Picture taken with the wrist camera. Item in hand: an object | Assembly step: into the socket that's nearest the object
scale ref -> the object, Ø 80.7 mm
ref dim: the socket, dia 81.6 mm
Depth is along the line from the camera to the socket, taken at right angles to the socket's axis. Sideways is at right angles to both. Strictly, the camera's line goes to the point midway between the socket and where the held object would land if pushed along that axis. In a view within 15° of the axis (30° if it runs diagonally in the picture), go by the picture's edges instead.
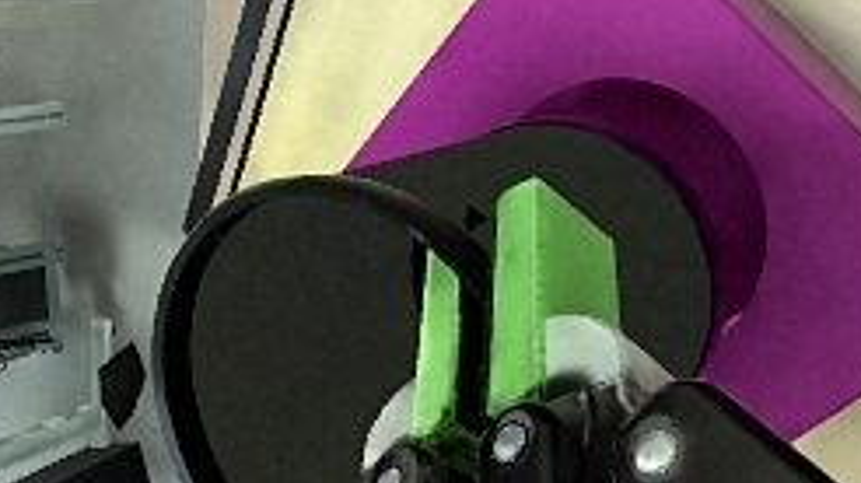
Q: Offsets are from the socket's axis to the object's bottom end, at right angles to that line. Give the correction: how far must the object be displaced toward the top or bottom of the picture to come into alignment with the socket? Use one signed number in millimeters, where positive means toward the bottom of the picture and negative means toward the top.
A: -5.0 mm
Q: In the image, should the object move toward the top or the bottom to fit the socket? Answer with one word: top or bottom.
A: top
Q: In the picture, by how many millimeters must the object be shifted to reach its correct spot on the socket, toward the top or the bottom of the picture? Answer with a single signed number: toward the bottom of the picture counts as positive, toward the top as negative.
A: -5.0 mm
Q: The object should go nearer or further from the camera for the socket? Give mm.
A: Nearer, 5.1 mm.
